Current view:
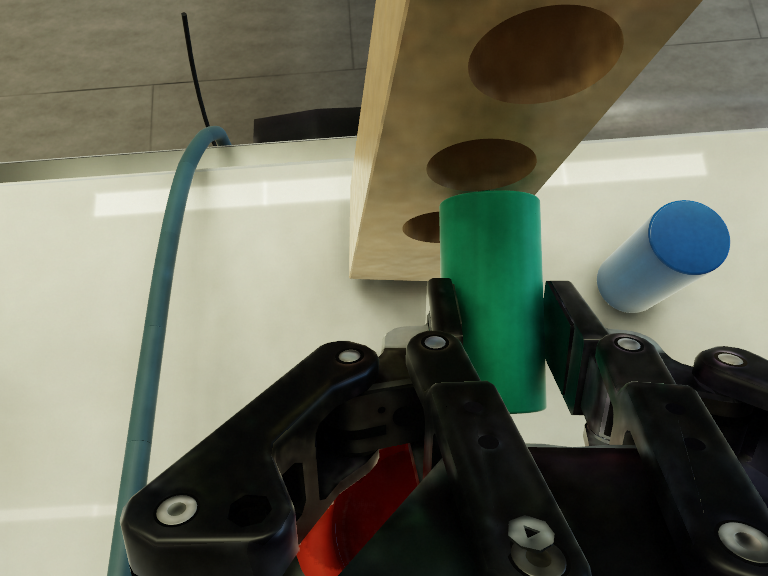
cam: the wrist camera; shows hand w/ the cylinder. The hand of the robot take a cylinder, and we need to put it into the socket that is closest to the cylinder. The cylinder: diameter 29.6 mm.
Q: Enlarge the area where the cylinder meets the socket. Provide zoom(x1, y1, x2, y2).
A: zoom(240, 70, 600, 430)
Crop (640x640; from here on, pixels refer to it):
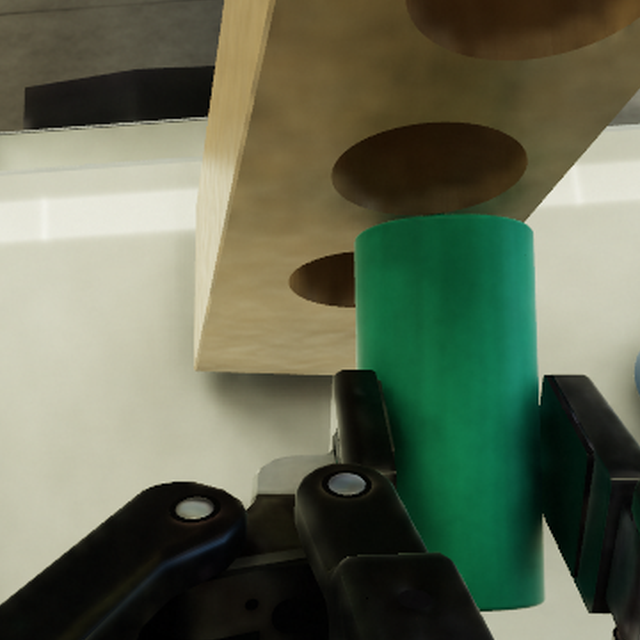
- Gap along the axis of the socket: 6 mm

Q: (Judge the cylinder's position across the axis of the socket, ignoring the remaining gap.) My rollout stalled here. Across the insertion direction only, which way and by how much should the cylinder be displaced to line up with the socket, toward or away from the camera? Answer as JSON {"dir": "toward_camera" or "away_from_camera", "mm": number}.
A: {"dir": "toward_camera", "mm": 12}

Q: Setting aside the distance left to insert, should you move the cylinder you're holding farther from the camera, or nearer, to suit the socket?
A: Nearer
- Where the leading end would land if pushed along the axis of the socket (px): (440, 203)
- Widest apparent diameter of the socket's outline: 197 px
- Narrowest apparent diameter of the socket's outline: 91 px
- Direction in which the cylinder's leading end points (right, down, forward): [-0.01, -1.00, 0.09]

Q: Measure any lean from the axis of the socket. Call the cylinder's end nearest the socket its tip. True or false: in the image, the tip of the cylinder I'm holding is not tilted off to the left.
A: True

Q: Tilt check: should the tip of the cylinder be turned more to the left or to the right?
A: left
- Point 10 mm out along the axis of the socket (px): (431, 230)
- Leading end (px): (442, 235)
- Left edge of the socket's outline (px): (331, 181)
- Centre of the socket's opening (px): (428, 172)
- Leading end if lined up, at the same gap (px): (429, 206)
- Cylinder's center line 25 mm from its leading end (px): (446, 383)
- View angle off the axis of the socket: 63°

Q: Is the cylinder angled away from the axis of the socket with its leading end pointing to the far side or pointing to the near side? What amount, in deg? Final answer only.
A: 11° to the near side
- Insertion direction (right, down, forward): [0.00, -0.96, 0.28]
